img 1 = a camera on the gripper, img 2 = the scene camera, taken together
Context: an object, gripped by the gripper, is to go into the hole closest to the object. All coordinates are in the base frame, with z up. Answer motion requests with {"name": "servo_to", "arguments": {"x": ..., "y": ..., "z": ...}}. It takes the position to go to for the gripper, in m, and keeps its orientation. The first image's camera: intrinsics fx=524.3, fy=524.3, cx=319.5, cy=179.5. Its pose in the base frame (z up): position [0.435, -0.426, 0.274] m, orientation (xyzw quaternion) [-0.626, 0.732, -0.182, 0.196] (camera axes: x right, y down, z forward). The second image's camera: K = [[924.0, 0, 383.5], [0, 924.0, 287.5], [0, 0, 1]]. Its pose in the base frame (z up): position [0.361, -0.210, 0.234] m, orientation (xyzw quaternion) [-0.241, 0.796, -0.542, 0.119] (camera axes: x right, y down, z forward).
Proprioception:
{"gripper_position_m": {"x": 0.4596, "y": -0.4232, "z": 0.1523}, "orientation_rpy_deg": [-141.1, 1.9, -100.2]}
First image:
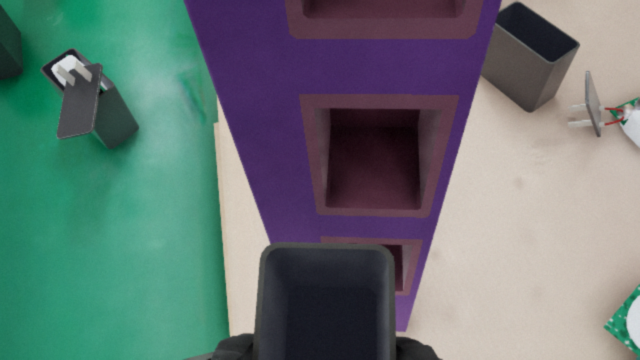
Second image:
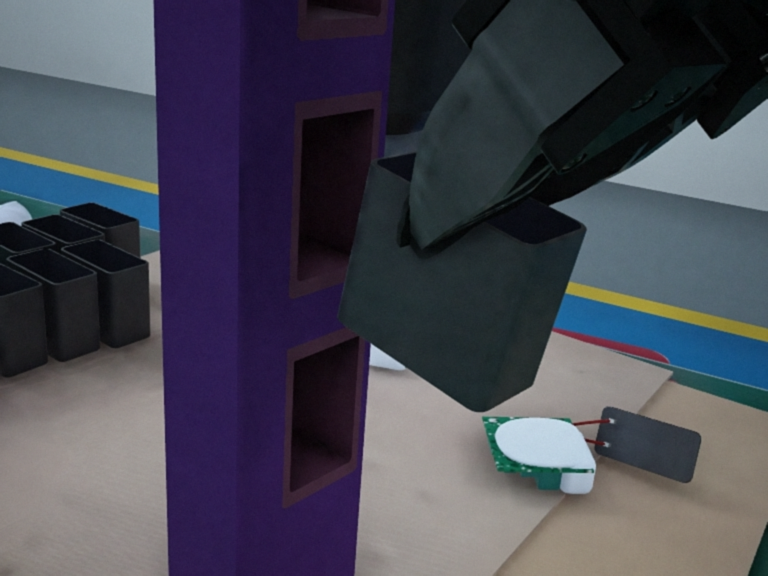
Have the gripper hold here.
{"name": "servo_to", "arguments": {"x": 0.4596, "y": -0.4232, "z": 0.1523}}
